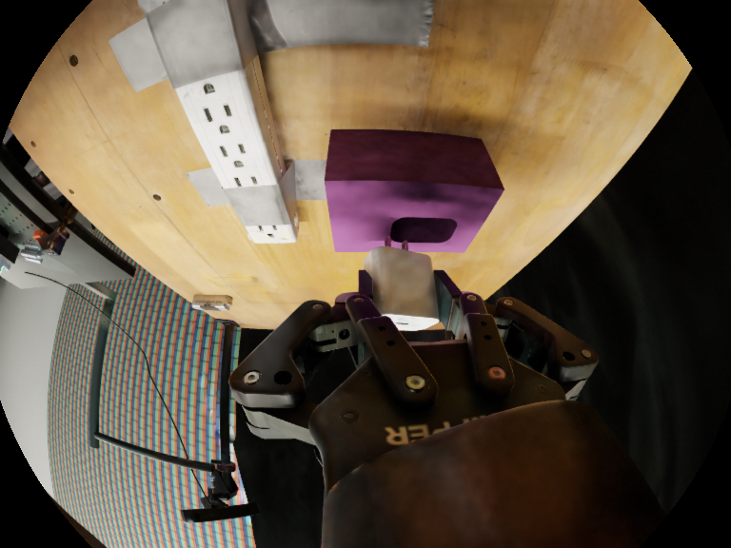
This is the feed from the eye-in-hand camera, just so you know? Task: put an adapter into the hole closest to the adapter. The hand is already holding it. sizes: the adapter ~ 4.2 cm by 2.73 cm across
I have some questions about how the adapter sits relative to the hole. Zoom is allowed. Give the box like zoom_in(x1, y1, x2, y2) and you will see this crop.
zoom_in(300, 150, 530, 380)
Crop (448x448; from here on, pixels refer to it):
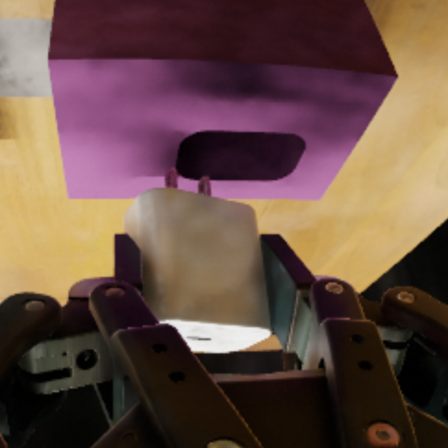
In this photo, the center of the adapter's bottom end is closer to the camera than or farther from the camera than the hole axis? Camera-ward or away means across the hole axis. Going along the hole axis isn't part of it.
Closer
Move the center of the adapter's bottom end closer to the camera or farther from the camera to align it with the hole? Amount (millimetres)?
6.0 mm farther
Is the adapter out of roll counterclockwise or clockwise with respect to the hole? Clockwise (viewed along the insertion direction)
Clockwise
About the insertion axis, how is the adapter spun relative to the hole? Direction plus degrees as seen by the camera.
CW 20°
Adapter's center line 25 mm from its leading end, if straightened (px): x=192, y=240
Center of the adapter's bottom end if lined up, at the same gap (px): x=243, y=177
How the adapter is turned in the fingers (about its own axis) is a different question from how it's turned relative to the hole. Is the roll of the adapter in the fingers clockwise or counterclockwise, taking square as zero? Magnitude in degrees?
19° clockwise
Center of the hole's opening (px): x=240, y=157
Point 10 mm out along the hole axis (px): x=243, y=181
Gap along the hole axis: 8.2 mm
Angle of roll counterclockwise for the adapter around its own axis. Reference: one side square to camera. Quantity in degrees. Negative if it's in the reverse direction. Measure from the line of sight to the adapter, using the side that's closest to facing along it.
-30
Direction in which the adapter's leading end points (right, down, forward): [-0.01, -0.89, 0.45]
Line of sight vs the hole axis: 57°
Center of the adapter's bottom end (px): x=187, y=174
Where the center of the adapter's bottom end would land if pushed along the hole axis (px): x=185, y=154
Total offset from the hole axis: 20.2 mm
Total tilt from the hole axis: 1°
